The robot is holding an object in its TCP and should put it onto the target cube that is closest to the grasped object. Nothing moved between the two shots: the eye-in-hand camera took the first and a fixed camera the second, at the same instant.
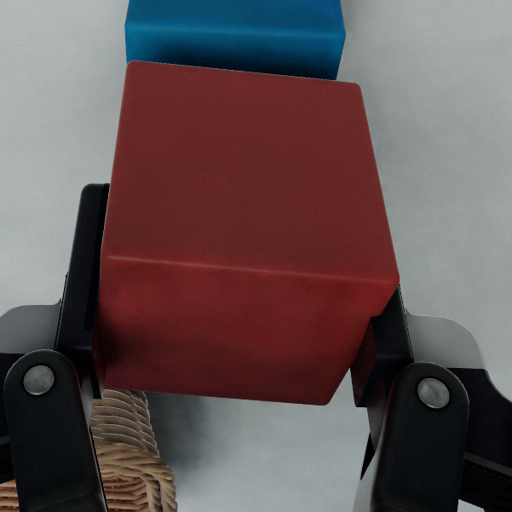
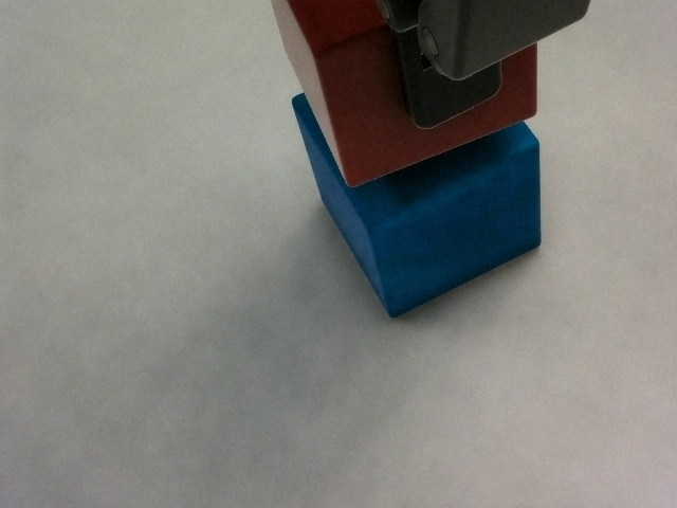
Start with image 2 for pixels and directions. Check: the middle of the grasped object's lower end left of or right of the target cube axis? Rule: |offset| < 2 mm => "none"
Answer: none
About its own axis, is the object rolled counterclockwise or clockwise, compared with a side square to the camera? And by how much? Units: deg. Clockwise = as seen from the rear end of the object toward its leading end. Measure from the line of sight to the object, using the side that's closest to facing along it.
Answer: counterclockwise, 15°
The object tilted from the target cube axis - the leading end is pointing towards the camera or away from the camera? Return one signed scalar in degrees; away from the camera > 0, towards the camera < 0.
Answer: 1
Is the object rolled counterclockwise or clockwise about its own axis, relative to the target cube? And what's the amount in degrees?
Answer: clockwise, 5°
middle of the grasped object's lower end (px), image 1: [228, 148]
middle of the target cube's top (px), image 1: [228, 109]
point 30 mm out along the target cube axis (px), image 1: [227, 205]
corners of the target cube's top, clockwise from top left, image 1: [123, 24], [348, 34], [315, 179], [131, 170]
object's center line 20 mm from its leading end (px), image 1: [229, 216]
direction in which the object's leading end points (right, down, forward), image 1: [0.04, -0.72, 0.70]
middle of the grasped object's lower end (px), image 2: [406, 83]
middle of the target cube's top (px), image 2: [410, 118]
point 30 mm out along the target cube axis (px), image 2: [396, 38]
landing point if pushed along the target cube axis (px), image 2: [412, 117]
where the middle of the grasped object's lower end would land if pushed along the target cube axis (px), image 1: [228, 107]
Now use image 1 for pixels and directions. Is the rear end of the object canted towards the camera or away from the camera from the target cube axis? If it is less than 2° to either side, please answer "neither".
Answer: neither
